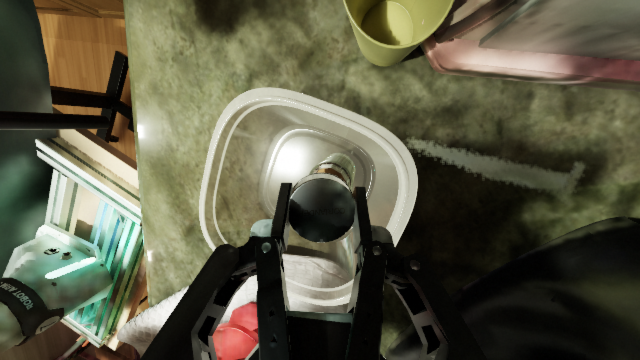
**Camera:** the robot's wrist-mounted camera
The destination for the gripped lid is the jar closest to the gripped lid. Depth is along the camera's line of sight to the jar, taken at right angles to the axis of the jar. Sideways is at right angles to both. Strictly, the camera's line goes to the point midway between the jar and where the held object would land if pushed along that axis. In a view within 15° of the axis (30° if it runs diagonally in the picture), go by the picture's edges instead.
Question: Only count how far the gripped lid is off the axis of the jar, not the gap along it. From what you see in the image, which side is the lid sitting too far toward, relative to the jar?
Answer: The right
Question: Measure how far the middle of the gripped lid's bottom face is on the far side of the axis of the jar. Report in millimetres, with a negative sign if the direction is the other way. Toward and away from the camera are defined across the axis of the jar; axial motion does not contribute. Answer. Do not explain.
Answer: 0.8
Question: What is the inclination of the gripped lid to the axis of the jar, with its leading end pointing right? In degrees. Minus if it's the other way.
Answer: -10
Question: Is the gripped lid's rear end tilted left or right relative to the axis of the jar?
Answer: Right
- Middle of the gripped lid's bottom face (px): (321,203)
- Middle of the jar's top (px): (326,188)
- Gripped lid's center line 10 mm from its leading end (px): (321,209)
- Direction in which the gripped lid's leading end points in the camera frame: [0.00, -0.24, 0.97]
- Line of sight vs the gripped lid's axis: 20 degrees
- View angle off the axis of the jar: 18 degrees
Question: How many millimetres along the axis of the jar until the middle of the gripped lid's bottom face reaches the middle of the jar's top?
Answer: Hard to tell from this far: about 22 to 41 mm. A closer look would help.
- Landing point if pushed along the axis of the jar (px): (328,190)
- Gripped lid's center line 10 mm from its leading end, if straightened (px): (318,209)
